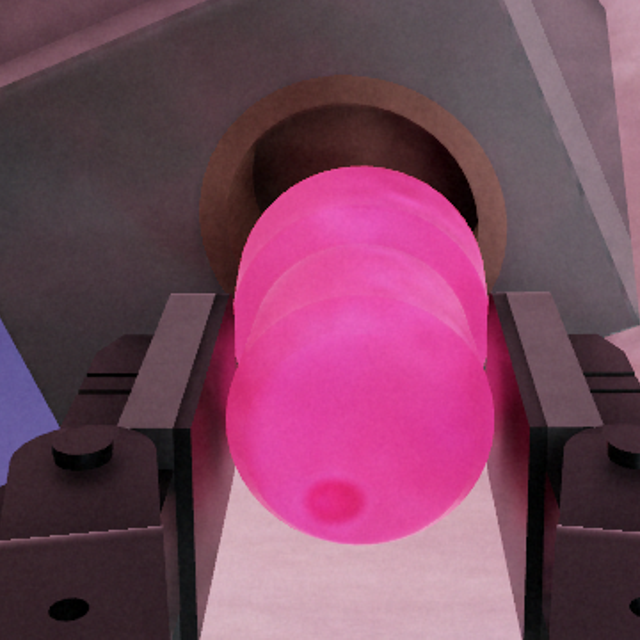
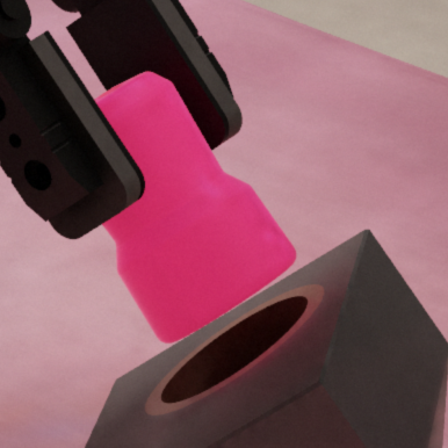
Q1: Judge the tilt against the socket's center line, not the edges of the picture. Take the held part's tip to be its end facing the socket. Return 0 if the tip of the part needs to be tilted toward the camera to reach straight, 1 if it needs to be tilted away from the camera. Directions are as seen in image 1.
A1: 0

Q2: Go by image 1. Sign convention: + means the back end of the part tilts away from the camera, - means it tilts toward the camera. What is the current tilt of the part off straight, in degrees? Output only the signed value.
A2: -7

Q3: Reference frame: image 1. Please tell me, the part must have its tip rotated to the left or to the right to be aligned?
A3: To the right.

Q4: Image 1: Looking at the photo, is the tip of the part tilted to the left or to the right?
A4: To the left.

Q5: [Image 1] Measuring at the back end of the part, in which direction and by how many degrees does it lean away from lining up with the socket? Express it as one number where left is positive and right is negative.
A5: -6°

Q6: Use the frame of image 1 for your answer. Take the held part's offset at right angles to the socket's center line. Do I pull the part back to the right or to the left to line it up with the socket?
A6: left

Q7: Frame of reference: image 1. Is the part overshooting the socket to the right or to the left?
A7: right

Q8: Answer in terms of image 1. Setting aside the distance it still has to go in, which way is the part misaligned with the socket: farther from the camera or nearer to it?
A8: Farther
